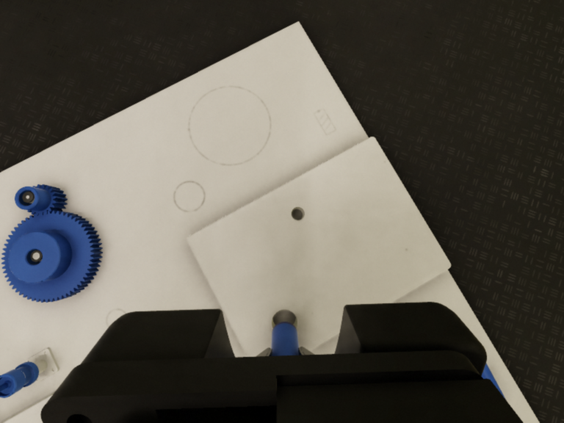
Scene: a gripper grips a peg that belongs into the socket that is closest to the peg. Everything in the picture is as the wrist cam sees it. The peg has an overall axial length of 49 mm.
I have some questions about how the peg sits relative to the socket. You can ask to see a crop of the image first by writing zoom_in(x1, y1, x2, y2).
zoom_in(240, 270, 340, 370)
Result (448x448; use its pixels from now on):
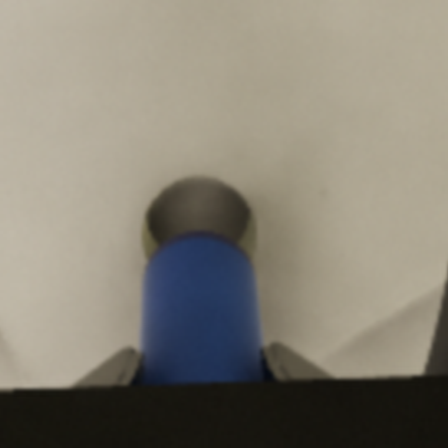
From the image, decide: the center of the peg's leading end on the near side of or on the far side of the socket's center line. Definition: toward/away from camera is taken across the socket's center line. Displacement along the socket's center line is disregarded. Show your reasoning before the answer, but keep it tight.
Leading end at [199, 282], socket at [199, 235]
Gap along the axis ≈ 9.0 mm
Pushed straight in, it lands at [198, 260]
Its miss has a component of 24.7 px to the far side
Scale that way ≈ 7.01 px/mm
Offset = 24.7 / 7.01 = 3.5 mm
Final answer: far side
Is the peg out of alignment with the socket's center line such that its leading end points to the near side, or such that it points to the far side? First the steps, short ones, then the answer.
If it were straight, the peg would be seen about 19° from end-on
It's seen about 33° from end-on
Its rear end leans 33 - 19 = 14° to the far side, so its leading end points to the near side
Final answer: near side
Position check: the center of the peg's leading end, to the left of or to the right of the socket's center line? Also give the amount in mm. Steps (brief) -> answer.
Leading end at [199, 282], socket at [199, 235]
Gap along the axis ≈ 9.0 mm
Pushed straight in, it lands at [198, 260]
Its miss has a component of 2.9 px left
Scale that way ≈ 6.77 px/mm
Offset = 2.9 / 6.77 = 0.4 mm
Final answer: left, 0.4 mm
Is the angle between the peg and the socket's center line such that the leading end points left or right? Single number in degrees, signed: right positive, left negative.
1
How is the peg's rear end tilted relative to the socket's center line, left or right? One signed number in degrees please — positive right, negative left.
-1
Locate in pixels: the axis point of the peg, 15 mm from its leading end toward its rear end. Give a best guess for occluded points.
[201, 351]
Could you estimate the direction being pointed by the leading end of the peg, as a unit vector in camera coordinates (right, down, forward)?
[0.00, -0.14, 0.99]
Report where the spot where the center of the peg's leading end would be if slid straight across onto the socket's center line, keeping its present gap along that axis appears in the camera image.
[200, 255]
